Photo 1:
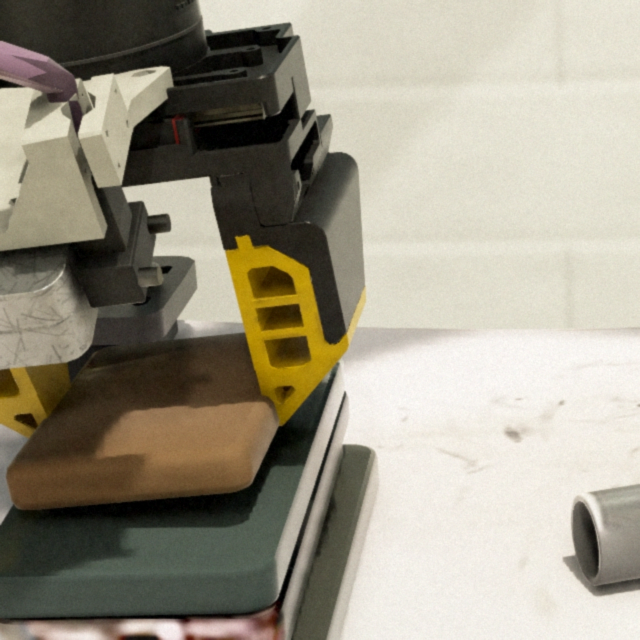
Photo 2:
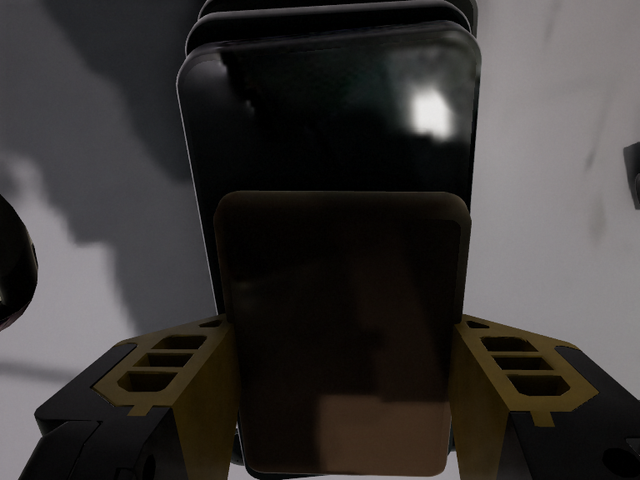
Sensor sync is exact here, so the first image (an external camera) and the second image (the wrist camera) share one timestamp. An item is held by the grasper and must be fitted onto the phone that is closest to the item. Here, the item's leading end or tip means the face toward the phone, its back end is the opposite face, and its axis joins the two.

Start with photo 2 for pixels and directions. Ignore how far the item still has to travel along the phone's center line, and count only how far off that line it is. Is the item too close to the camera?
No.
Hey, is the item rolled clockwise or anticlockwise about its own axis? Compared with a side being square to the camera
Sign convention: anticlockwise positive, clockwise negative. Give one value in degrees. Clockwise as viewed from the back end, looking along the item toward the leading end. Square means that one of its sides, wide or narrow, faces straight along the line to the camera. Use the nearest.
1.6
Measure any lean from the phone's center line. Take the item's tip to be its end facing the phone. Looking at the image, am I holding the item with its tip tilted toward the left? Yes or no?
No
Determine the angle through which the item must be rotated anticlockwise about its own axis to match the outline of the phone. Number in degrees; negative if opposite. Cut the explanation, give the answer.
1.4
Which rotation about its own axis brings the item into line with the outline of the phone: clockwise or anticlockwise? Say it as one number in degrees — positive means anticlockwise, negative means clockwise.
1.4
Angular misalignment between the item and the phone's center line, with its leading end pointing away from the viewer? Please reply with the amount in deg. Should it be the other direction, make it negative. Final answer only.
1.3
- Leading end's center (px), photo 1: x=170, y=434
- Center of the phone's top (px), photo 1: x=176, y=448
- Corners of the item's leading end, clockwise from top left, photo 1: x=103, y=384, x=311, y=362, x=249, y=494, x=9, y=516
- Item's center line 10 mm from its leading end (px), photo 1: x=163, y=399
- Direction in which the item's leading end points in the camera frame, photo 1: [0.16, 0.94, 0.29]
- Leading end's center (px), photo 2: x=343, y=335
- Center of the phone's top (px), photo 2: x=341, y=304
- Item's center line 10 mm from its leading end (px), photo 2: x=343, y=358
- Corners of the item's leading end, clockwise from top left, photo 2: x=220, y=188, x=464, y=185, x=440, y=450, x=252, y=447
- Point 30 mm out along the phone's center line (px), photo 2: x=350, y=376
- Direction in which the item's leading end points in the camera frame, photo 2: [0.05, -0.50, 0.87]
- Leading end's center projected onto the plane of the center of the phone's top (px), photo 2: x=341, y=321
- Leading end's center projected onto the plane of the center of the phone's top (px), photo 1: x=172, y=457
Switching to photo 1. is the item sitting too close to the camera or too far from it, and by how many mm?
too close to the camera, 6.0 mm
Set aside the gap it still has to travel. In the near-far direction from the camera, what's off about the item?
It's too near the camera.
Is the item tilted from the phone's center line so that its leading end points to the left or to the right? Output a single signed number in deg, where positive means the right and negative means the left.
4.9
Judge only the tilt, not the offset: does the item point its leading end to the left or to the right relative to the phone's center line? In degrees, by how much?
Right, 4.9°
